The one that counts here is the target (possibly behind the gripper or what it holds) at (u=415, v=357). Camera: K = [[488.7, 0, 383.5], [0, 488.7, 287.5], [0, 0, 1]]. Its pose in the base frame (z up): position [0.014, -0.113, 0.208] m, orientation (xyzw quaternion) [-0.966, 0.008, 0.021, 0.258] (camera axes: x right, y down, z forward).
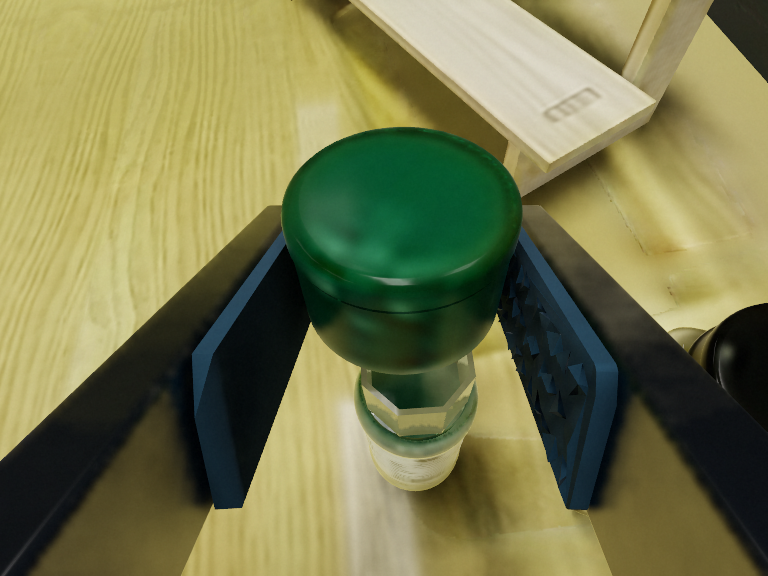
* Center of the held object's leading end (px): (401, 290)
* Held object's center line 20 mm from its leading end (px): (400, 209)
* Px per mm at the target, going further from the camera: 3.9
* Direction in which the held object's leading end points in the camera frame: [0.04, 0.61, 0.79]
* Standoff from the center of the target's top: 33.1 mm
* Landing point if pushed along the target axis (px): (403, 358)
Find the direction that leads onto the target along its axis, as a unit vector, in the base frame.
[0.00, 0.00, -1.00]
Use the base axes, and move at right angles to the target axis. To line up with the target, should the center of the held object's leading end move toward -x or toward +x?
+x
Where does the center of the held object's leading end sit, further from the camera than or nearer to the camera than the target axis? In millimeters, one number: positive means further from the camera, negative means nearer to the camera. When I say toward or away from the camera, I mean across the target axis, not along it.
-0.2
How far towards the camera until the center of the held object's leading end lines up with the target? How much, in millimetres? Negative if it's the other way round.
-0.2
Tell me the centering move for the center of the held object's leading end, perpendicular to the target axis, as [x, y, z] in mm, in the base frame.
[3.0, 0.1, 0.0]
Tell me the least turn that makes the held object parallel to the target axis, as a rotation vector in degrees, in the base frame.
[8, 0, 0]
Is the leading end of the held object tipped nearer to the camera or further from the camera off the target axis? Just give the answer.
Nearer
